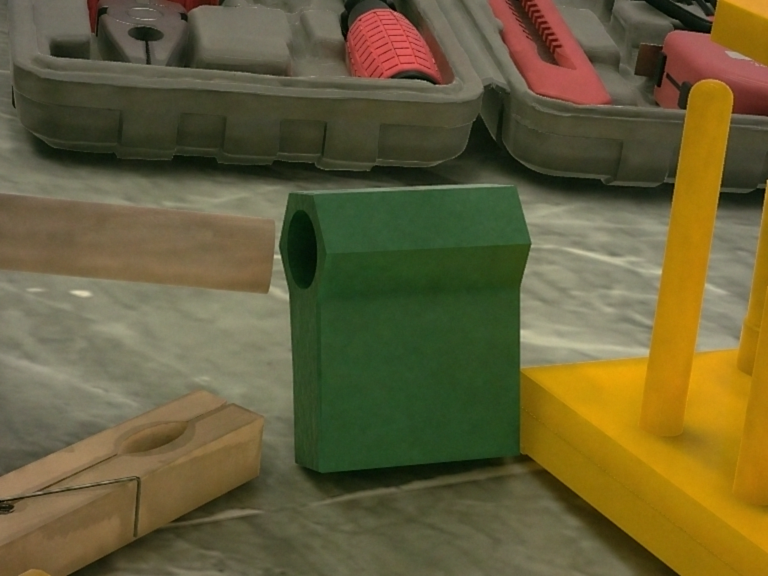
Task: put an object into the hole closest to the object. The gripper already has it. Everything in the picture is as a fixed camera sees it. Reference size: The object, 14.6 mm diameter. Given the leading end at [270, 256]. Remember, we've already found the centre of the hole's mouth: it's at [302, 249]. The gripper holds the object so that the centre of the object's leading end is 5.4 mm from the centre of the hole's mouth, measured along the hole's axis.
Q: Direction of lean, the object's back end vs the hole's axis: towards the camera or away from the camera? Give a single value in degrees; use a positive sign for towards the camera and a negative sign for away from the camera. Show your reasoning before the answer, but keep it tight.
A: If it were straight, the object would be seen about 69° from end-on
It's seen about 86° from end-on
Its back end leans 86 - 69 = 17° away from the camera, so its leading end points towards the camera
Answer: -17
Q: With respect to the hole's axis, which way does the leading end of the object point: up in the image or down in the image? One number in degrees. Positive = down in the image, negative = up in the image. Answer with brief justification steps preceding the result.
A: Leading end at [270, 256]
30 mm back along its center line: [115, 242]
If it were straight, that would be at [122, 264]
The difference has a component of 22.3 px up in the image
At about 5.27 px/mm, that's 22.3 / 5.27 = 4.2 mm
Its back end leans asin(4.2 / 30) = 8° that way, so its leading end points down in the image
Answer: 8
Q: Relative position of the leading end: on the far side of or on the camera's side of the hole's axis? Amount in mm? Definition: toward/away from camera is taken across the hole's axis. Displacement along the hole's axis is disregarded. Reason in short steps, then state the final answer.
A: Leading end at [270, 256], hole at [302, 249]
Gap along the axis ≈ 5.4 mm
Pushed straight in, it lands at [297, 255]
Its miss has a component of 5.2 px away from the camera
Scale that way ≈ 1.92 px/mm
Offset = 5.2 / 1.92 = 2.7 mm
Answer: Far side, 2.7 mm
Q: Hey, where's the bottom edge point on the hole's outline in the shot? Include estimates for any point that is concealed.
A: [304, 289]
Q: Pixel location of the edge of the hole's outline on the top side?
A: [300, 209]
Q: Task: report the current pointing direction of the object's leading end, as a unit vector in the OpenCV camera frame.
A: [0.99, 0.09, 0.12]
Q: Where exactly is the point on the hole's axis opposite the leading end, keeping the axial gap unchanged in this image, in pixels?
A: [275, 251]
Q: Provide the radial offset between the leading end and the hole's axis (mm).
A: 2.9 mm
